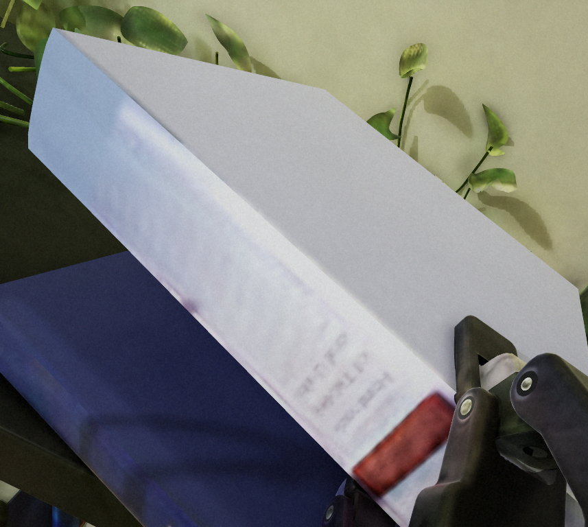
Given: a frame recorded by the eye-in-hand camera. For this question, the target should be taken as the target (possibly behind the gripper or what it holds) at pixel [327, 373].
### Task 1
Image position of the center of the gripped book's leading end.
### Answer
(345, 272)

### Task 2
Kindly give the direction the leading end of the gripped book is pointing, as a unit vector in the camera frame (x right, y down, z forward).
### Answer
[-0.52, 0.72, 0.46]

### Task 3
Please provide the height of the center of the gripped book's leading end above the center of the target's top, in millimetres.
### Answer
46.8

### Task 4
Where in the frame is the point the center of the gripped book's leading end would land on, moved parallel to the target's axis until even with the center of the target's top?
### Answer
(312, 331)

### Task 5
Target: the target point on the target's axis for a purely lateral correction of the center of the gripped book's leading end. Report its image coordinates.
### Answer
(366, 313)

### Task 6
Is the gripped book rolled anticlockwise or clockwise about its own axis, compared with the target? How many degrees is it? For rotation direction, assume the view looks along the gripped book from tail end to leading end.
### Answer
1° clockwise

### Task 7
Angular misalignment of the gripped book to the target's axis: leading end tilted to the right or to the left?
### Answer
left

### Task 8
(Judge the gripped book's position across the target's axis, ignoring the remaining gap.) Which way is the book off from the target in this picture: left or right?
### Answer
left

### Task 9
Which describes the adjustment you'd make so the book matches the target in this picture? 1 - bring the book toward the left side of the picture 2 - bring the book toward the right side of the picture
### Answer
2

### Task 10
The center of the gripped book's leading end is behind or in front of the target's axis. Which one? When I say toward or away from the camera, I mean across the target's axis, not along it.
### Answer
behind

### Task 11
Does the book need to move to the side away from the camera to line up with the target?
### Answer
No

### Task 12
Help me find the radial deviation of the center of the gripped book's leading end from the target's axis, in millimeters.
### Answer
32.1
